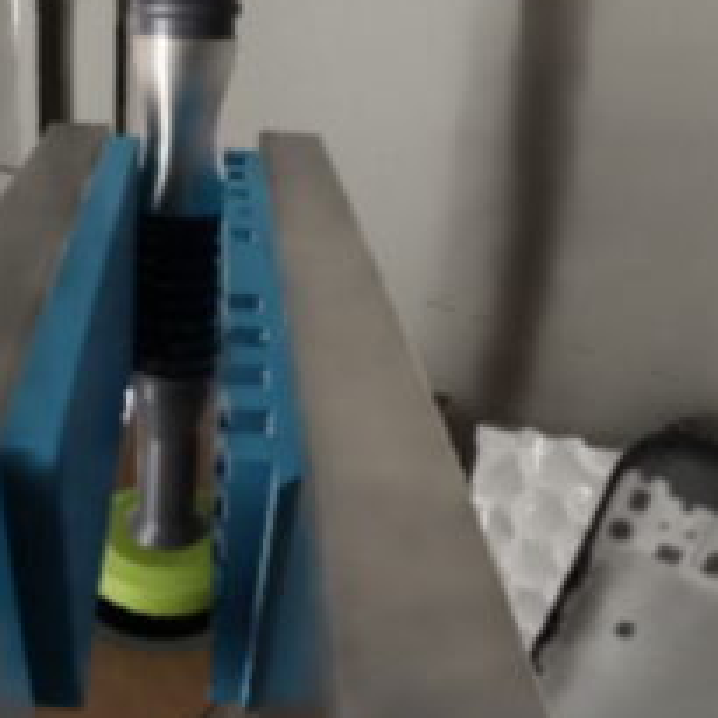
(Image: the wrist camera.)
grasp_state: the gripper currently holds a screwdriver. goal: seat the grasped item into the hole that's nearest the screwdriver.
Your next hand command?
Tilt the screwdriver's tail end 3° toward the camera, pivoting on its leading end. Then guide it straight in.
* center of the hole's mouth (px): (161, 575)
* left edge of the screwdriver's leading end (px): (81, 559)
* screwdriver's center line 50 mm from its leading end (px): (181, 130)
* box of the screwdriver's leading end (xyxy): [81, 511, 248, 620]
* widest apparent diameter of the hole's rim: 174 px
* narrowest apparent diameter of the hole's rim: 121 px
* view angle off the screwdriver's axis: 49°
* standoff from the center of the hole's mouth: 1.9 mm
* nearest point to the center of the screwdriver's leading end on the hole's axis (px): (161, 563)
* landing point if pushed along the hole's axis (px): (165, 573)
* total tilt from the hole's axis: 3°
